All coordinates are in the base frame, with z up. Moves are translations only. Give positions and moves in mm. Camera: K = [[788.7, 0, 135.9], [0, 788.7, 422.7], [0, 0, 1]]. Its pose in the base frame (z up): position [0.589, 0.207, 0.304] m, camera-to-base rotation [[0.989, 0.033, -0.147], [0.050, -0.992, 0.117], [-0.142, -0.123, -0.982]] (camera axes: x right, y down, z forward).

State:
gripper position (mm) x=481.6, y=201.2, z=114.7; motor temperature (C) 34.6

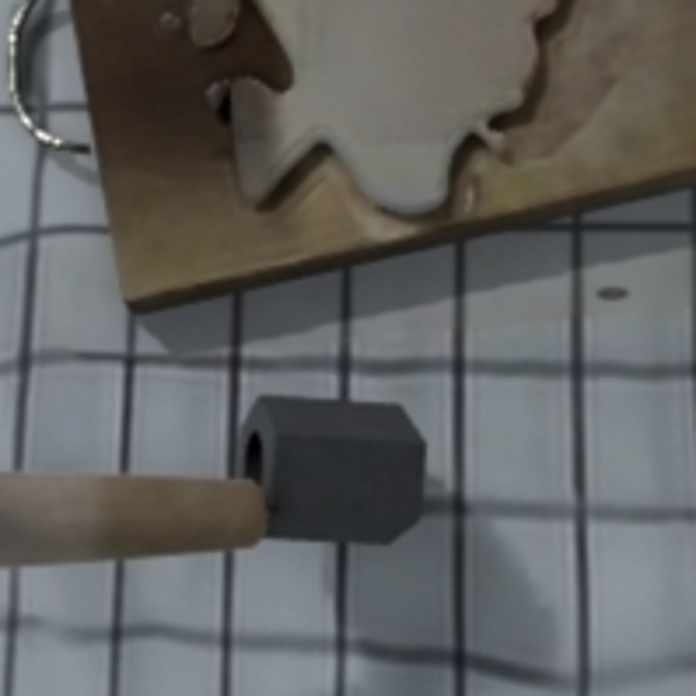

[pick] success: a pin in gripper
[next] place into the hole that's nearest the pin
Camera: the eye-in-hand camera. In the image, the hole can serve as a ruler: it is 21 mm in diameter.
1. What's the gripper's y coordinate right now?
201.2 mm
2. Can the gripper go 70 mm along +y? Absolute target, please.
x=481.6, y=271.2, z=114.7
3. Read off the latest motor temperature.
34.6 C
